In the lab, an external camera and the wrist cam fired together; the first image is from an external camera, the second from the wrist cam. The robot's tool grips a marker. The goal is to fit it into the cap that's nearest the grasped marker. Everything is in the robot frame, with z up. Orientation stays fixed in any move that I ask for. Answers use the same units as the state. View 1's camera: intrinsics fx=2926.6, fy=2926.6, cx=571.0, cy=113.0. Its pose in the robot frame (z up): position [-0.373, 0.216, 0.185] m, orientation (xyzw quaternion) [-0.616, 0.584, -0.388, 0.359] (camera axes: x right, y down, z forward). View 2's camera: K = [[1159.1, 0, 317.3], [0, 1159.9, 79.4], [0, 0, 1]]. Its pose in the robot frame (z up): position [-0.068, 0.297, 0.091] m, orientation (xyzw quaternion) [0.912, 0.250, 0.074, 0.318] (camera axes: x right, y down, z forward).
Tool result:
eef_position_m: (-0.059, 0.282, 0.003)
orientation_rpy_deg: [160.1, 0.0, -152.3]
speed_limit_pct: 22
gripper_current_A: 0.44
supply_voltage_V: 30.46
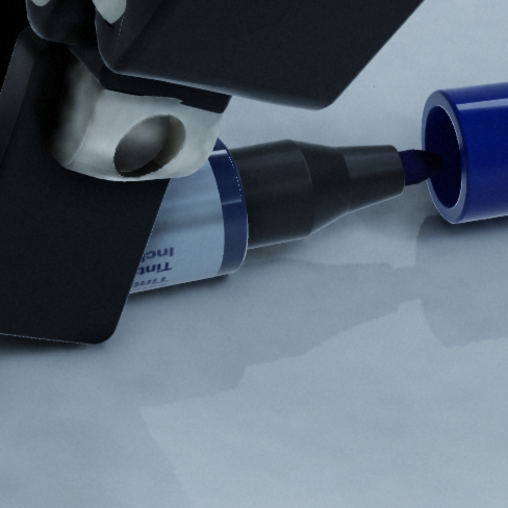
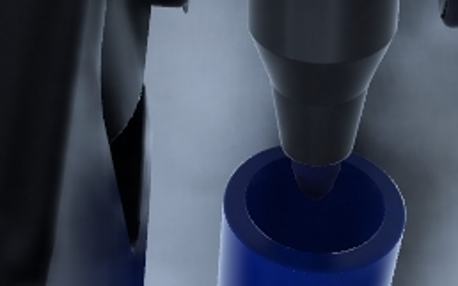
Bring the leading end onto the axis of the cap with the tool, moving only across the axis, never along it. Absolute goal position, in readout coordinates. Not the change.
(-0.059, 0.282, 0.004)
